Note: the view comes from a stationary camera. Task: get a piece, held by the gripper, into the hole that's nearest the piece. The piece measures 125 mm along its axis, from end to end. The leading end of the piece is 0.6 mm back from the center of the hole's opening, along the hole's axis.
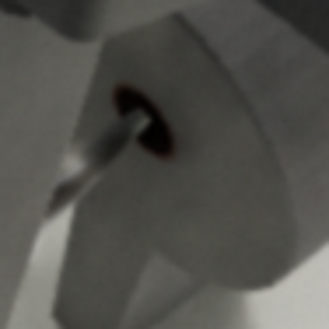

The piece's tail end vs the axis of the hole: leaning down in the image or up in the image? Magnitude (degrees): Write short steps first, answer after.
Leading end at (142, 115)
10 mm back along its center line: (63, 179)
If it were straight, that would be at (61, 176)
The difference has a component of 2.8 px down in the image
At about 11.17 px/mm, that's 2.8 / 11.17 = 0.3 mm
Its tail end leans asin(0.3 / 10) = 2° that way, so its leading end points up in the image
Answer: Down, 2°

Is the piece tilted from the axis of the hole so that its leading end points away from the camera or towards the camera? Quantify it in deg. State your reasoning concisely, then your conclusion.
Leading end at (142, 115)
10 mm back along its center line: (63, 179)
If it were straight, that would be at (61, 176)
The difference has a component of 0.4 px away from the camera
At about 4.46 px/mm, that's 0.4 / 4.46 = 0.1 mm
Its tail end leans asin(0.1 / 10) = 1° that way, so its leading end points towards the camera
Answer: Towards, 1°

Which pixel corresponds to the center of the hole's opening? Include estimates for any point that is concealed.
(144, 121)

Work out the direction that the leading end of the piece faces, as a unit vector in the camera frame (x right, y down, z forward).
[0.67, -0.59, 0.45]

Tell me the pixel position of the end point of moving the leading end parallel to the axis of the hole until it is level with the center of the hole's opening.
(147, 112)

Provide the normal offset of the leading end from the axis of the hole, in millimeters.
1.8 mm
